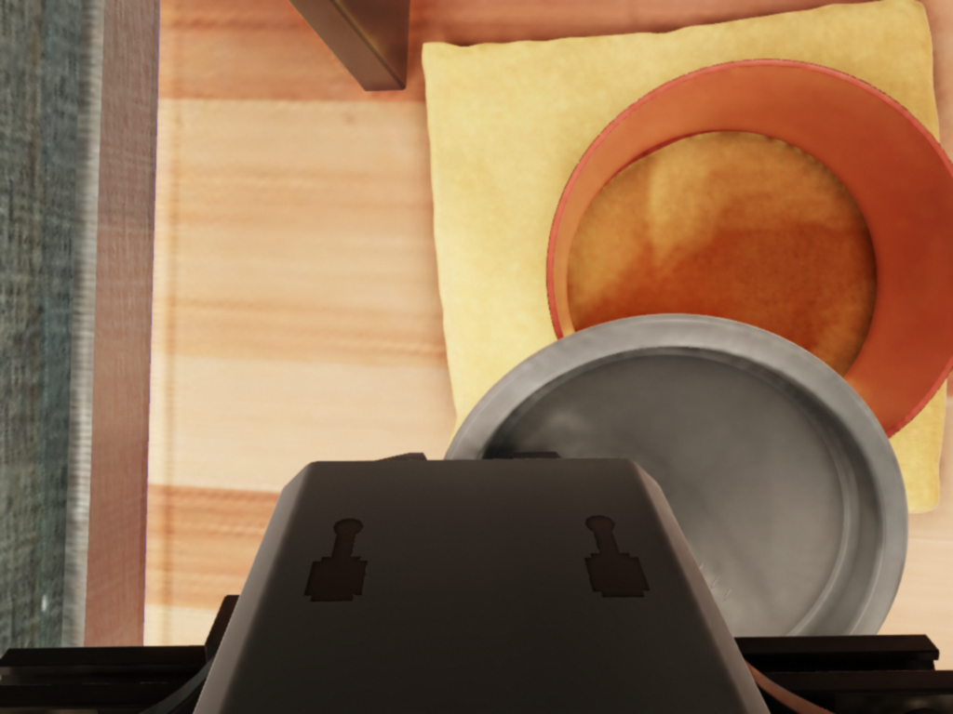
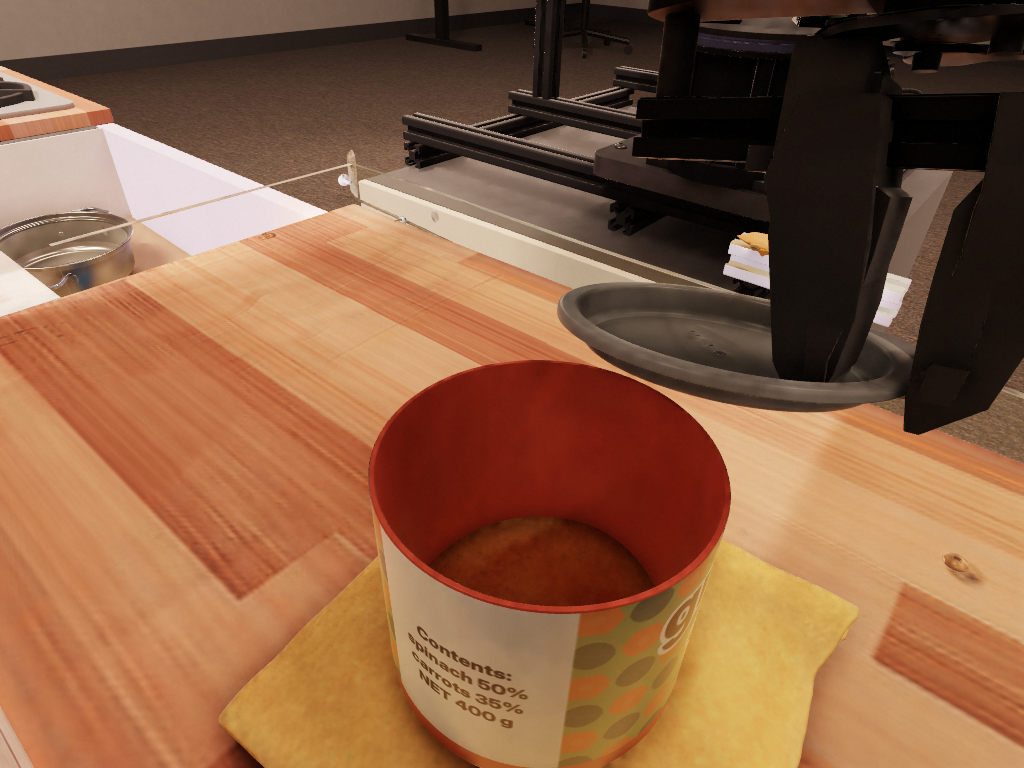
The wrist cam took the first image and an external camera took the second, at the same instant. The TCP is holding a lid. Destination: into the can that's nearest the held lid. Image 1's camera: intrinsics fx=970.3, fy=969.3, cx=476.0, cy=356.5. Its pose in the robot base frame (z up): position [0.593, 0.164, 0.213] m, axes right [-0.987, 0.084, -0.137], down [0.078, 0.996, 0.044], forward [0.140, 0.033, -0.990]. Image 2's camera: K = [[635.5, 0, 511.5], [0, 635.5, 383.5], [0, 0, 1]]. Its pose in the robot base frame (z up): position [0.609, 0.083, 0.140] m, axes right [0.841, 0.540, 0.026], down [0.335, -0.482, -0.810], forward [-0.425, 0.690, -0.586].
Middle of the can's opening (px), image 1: (756, 271)
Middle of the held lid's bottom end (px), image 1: (658, 525)
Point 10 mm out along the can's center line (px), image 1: (767, 268)
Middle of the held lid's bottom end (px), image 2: (718, 357)
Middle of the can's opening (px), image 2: (548, 457)
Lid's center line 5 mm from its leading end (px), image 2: (724, 333)
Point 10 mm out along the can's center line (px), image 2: (551, 414)
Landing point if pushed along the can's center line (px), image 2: (709, 393)
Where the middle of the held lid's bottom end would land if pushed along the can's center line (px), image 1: (656, 513)

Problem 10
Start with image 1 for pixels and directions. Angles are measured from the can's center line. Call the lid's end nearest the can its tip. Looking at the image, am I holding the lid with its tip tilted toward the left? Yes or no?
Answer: Yes

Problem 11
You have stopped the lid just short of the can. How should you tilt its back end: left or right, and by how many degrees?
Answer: Left, 4°

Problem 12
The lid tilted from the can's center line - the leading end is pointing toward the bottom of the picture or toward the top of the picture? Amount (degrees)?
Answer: 14° up

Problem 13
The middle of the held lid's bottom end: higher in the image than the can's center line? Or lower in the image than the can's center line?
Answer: Lower

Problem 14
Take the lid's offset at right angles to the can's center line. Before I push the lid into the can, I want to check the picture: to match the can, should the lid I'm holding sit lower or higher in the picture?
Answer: higher

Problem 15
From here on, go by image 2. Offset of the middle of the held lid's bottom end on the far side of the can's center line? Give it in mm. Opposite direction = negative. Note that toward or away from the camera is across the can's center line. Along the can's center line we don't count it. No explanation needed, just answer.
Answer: 29

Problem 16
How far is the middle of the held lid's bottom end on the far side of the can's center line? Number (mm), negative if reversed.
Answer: 29
